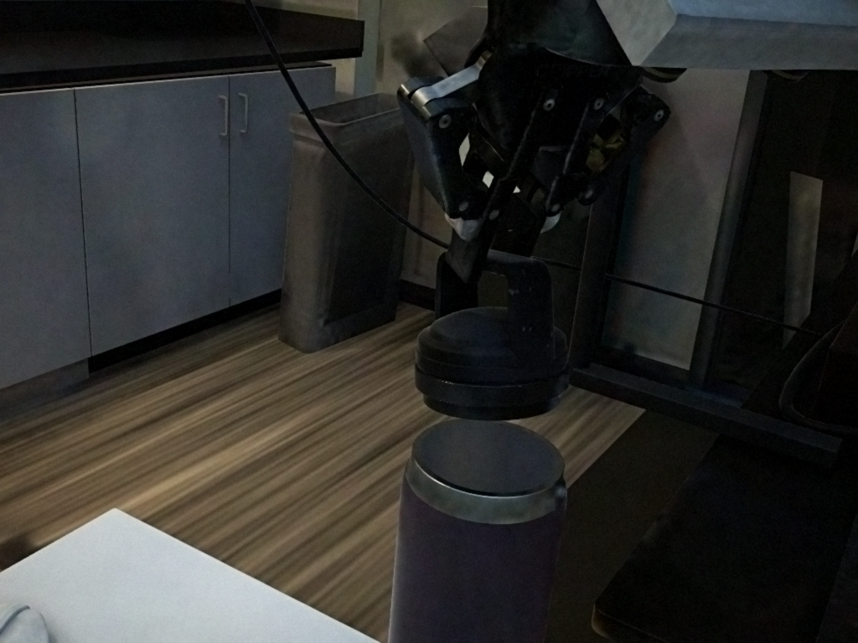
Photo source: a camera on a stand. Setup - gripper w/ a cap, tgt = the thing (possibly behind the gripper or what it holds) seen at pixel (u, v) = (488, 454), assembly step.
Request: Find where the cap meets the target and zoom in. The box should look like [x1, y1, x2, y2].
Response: [250, 210, 610, 570]
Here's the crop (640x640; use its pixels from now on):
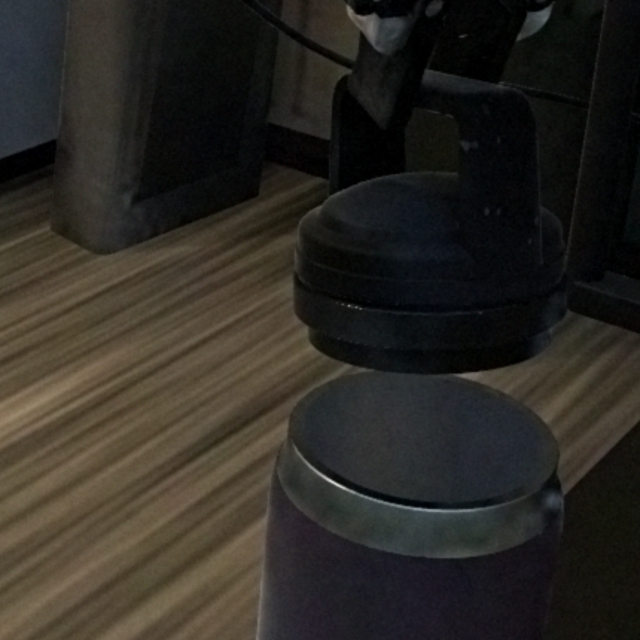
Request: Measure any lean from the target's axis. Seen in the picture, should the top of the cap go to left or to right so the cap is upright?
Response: right
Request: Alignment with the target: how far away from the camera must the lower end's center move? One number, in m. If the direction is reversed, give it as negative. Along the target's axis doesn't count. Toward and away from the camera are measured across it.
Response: -0.009
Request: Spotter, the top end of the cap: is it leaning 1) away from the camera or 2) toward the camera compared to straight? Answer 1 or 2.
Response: 1
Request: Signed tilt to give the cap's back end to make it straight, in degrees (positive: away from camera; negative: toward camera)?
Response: -8°
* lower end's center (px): [429, 332]
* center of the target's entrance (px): [423, 434]
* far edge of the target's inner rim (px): [430, 376]
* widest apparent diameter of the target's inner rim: 245 px
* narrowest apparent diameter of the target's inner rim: 123 px
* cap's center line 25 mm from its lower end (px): [429, 248]
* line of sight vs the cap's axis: 72°
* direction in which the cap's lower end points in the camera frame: [0.01, 0.97, 0.24]
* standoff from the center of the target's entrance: 0.028 m
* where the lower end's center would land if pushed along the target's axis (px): [419, 418]
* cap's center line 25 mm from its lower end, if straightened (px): [439, 253]
